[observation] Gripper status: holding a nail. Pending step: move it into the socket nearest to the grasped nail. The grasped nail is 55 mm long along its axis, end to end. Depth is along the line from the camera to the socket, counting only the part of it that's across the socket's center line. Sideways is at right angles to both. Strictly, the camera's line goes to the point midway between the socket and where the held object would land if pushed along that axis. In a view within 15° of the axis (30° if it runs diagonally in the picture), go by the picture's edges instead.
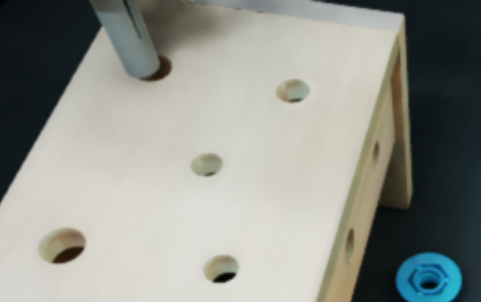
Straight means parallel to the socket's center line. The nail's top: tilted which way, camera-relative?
Away from the camera.
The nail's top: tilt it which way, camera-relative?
Toward the camera.
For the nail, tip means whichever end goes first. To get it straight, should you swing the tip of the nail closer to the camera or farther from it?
farther
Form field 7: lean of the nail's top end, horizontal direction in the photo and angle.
Left, 2°
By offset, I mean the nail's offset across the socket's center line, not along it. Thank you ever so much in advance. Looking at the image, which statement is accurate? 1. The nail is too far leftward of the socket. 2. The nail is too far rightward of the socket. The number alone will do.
1
